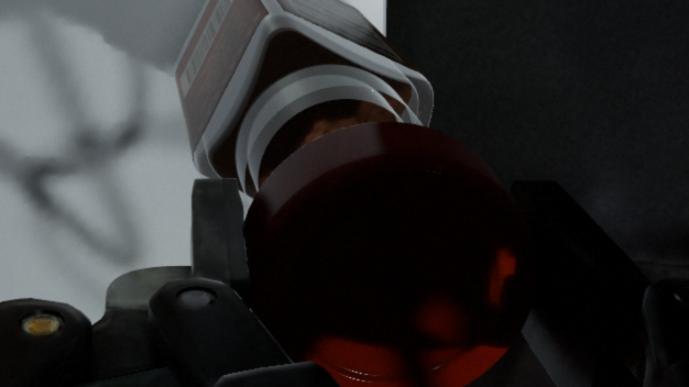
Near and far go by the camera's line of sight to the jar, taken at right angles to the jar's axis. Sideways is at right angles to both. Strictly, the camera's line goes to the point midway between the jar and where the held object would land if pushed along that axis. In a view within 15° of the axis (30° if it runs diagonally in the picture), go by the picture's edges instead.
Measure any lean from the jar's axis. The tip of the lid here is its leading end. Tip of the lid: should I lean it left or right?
Left.
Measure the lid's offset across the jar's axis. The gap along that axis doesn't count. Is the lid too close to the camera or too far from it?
Too close
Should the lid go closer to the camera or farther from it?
Farther
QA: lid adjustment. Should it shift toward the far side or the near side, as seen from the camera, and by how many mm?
Far side, 4.4 mm
